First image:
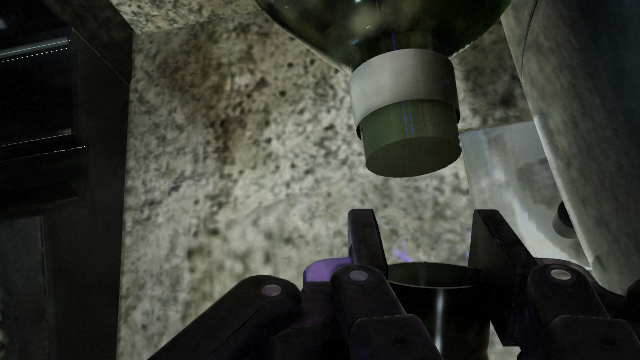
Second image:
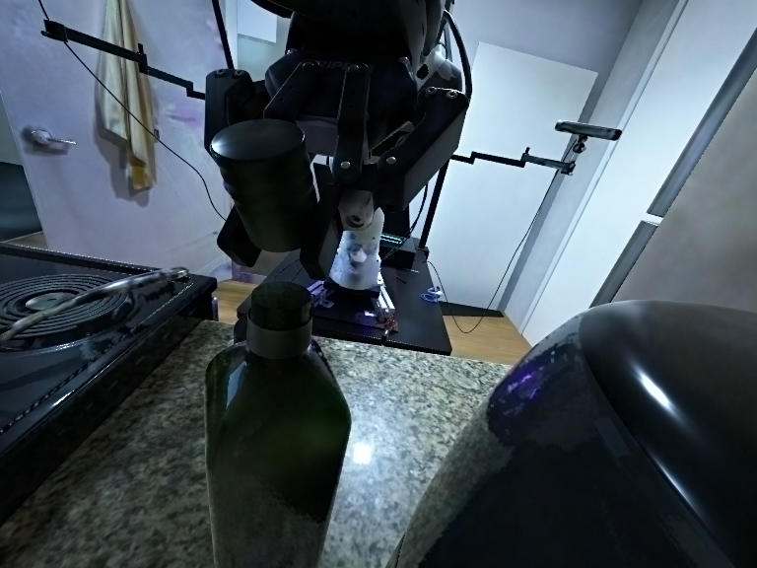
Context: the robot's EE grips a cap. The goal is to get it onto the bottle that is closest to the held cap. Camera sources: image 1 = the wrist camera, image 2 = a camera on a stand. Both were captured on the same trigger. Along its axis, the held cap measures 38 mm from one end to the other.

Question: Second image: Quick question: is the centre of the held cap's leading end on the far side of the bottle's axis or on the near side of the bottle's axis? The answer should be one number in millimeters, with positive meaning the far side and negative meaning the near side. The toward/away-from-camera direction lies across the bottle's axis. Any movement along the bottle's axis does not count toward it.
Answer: 0
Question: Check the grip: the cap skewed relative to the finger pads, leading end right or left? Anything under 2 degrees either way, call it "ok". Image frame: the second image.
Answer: ok
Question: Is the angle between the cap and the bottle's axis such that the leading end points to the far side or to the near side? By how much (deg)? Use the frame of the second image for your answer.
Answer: far side, 22.8 degrees
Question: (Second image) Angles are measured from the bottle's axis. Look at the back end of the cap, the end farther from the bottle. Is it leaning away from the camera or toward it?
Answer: Toward it
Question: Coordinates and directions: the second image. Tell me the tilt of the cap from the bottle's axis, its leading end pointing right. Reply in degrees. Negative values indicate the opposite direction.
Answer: 15.7
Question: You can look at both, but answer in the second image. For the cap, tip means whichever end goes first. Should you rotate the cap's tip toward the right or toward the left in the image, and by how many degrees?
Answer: Toward the left, 15.7°
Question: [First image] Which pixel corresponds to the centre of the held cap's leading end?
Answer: (430, 273)
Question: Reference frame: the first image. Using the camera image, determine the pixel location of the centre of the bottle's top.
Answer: (413, 158)
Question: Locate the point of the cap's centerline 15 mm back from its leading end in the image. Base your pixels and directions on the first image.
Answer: (429, 329)
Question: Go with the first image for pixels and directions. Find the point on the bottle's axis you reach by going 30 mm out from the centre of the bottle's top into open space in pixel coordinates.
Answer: (429, 261)
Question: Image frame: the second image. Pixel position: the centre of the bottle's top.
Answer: (282, 294)
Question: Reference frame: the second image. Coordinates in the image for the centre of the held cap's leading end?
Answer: (285, 227)
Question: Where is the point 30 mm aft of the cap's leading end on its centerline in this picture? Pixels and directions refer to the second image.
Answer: (265, 160)
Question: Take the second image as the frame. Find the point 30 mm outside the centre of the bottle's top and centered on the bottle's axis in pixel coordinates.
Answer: (286, 234)
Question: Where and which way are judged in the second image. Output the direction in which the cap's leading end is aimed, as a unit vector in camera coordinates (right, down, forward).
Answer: [-0.01, 0.63, 0.78]
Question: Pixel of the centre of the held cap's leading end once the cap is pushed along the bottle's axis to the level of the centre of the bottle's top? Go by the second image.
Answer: (281, 294)
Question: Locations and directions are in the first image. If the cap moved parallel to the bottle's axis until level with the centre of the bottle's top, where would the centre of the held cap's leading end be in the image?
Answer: (412, 159)
